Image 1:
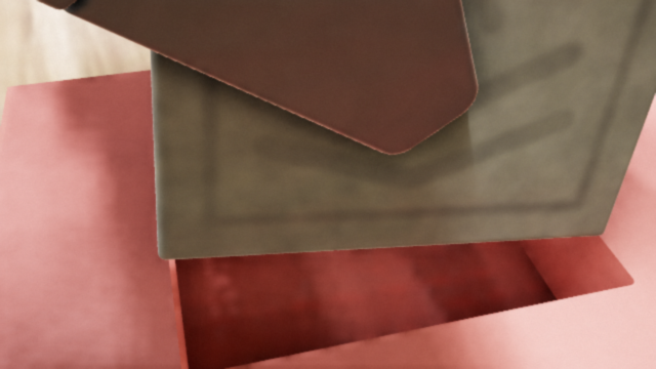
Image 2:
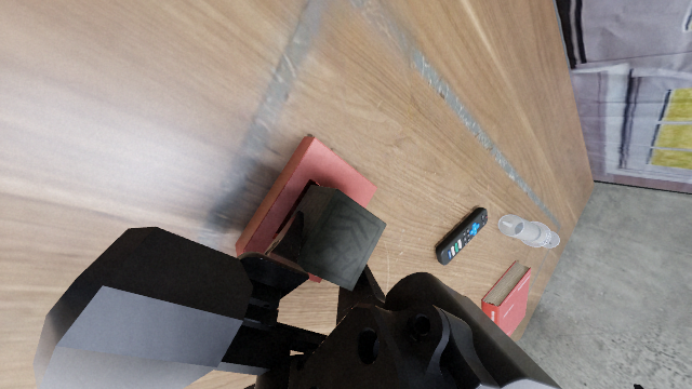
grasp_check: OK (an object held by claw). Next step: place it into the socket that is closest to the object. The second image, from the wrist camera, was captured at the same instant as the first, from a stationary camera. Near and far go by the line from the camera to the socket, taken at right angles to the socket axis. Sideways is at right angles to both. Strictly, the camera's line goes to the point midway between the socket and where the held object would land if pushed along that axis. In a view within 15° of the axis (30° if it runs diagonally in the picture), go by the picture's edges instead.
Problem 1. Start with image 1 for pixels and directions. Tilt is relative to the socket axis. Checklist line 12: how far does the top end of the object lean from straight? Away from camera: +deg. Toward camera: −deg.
9.0°
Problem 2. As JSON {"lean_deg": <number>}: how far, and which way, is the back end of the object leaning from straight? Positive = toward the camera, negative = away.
{"lean_deg": -9.0}
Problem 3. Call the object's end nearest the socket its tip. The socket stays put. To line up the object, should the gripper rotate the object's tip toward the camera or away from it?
Rotate the tip 9.0° away from the camera.
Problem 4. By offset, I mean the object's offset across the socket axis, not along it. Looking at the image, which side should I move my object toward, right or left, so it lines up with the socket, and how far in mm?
Right, 2.3 mm
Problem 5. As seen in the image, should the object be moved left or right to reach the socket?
Right
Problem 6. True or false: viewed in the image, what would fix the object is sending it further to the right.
True
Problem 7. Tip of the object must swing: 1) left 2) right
2
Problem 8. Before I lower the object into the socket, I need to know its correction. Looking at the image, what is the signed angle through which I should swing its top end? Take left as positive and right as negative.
4.4°
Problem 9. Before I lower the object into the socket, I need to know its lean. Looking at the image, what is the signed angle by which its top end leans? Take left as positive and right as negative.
-4.4°
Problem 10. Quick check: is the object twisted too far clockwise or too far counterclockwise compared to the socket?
clockwise
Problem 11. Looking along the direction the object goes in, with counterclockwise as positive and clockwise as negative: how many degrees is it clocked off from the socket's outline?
-2.5°
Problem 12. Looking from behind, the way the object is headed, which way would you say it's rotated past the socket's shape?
Clockwise.
